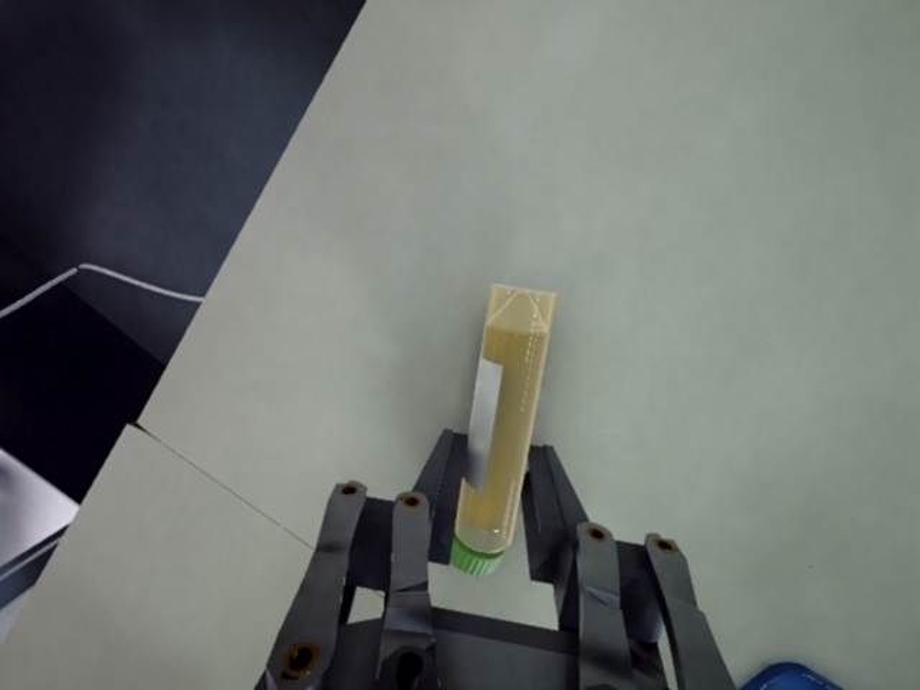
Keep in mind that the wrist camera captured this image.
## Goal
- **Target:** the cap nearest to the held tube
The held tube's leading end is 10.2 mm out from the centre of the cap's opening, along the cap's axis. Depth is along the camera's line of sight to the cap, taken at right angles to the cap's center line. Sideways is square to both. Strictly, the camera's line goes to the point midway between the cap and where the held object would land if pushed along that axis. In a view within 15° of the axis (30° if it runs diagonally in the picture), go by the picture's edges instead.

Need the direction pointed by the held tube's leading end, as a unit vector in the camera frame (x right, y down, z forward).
[-0.13, 0.97, 0.21]
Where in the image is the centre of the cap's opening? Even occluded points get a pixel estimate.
(475, 530)
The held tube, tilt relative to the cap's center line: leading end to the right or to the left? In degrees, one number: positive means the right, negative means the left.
14
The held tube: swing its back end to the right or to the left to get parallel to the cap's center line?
Right
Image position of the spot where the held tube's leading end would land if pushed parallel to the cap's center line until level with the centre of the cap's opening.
(475, 548)
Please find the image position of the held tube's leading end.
(483, 532)
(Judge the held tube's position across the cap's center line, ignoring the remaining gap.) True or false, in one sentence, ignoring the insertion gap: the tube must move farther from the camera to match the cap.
True, it must move farther from the camera.
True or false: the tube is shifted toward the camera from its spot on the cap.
True
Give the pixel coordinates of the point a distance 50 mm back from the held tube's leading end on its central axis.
(499, 435)
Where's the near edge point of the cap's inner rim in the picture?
(466, 548)
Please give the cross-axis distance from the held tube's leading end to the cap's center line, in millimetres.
12 mm
